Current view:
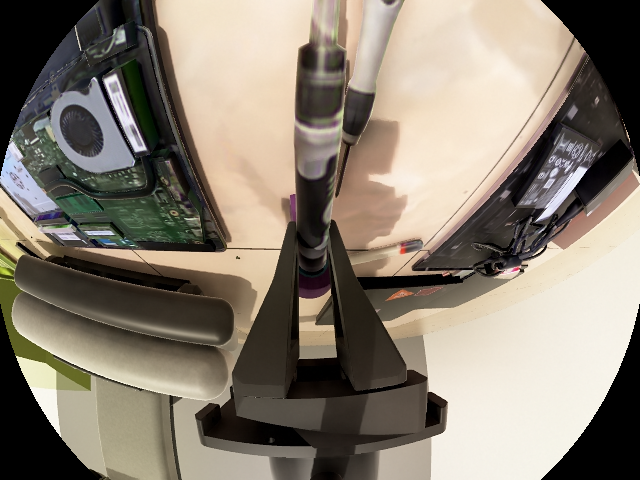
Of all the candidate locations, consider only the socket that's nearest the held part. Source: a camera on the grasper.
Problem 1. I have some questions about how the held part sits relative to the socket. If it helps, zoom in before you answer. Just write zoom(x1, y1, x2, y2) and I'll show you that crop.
zoom(260, 210, 370, 320)
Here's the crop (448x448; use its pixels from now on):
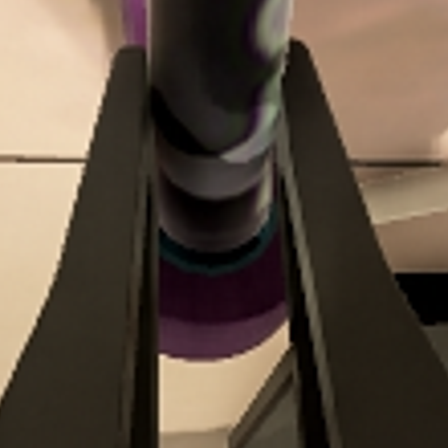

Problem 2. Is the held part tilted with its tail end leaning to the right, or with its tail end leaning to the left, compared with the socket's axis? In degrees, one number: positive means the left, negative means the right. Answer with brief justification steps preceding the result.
Leading end at (211, 201)
30 mm back along its center line: (215, 100)
If it were straight, that would be at (232, 101)
The difference has a component of 16.6 px to the left
At about 7.83 px/mm, that's 16.6 / 7.83 = 2.1 mm
Its tail end leans asin(2.1 / 30) = 4° that way, so its leading end points to the right
So: 4

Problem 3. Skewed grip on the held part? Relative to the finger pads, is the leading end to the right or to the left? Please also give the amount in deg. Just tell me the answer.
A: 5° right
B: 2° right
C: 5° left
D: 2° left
D
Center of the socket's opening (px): (208, 209)
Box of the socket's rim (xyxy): [148, 156, 268, 265]
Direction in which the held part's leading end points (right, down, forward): [-0.05, 0.51, 0.86]
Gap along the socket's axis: 3.1 mm
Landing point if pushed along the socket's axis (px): (210, 209)
